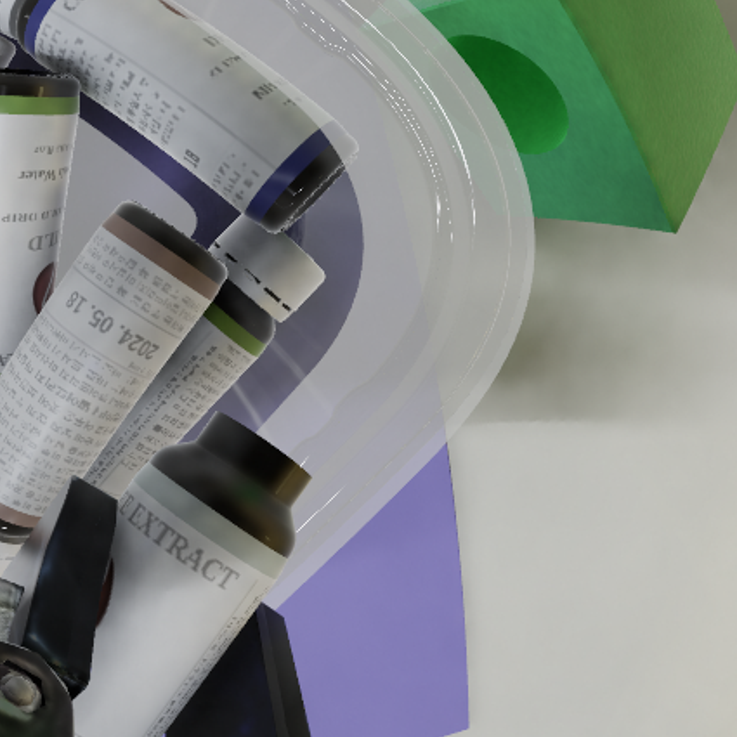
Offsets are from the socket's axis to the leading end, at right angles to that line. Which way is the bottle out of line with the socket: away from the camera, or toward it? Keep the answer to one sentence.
It is out of line away from the camera.
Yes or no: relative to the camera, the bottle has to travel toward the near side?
Yes
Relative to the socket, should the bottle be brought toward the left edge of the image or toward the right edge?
It should be brought toward the left edge.
